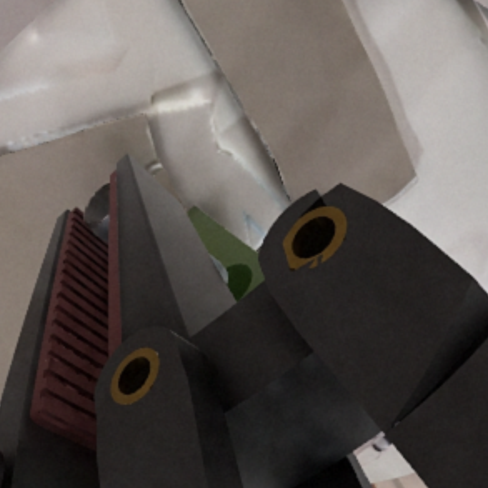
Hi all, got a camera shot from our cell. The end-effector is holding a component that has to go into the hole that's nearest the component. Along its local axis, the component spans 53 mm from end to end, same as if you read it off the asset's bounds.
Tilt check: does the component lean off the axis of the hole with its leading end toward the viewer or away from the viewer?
away
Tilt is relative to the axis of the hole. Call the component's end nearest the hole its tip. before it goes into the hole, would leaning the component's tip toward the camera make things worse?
no
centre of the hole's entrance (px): (224, 288)
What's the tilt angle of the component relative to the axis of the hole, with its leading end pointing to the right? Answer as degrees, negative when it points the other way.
+8
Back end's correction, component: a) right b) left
a
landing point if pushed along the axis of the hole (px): (215, 287)
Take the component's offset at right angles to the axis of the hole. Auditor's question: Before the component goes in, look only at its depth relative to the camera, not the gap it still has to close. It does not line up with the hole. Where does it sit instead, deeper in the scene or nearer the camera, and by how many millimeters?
Deeper in the scene, 4.2 mm
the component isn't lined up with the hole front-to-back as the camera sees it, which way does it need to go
forward, toward the camera
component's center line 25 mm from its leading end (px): (166, 252)
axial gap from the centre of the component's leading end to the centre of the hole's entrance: 2.2 mm
